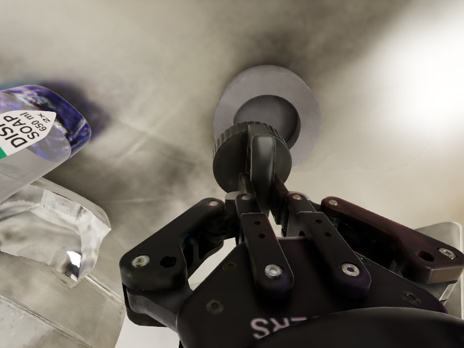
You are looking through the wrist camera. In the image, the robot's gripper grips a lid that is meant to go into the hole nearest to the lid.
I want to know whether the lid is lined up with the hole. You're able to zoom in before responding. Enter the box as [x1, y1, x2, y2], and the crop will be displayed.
[170, 50, 340, 220]
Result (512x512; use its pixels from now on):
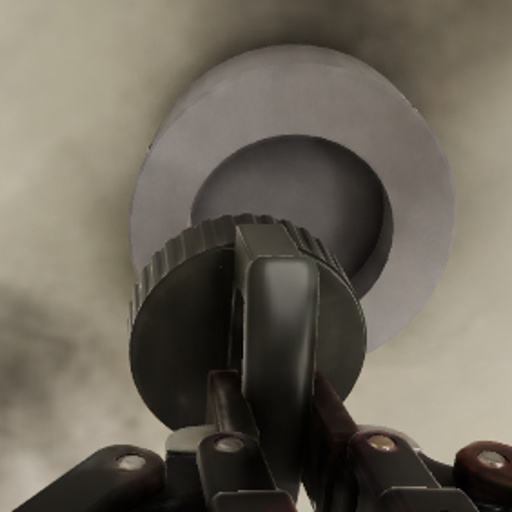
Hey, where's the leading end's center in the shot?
(239, 322)
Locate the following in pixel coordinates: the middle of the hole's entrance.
(288, 239)
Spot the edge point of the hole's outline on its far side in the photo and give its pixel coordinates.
(290, 329)
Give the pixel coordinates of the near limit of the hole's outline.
(285, 134)
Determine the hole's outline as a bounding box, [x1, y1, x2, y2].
[187, 135, 393, 328]
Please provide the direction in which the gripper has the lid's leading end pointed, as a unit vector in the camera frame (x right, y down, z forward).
[-0.06, -0.51, 0.86]
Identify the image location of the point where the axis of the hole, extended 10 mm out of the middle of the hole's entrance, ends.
(289, 251)
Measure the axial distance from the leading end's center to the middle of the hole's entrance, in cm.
3.74 cm
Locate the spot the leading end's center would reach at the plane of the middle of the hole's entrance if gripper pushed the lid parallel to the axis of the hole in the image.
(240, 271)
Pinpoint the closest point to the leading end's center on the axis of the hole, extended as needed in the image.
(294, 287)
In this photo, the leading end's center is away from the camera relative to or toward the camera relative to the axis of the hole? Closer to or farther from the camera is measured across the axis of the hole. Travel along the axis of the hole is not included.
away
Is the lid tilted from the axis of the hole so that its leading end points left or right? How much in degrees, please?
left, 7.9°
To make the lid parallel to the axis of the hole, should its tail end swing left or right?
left
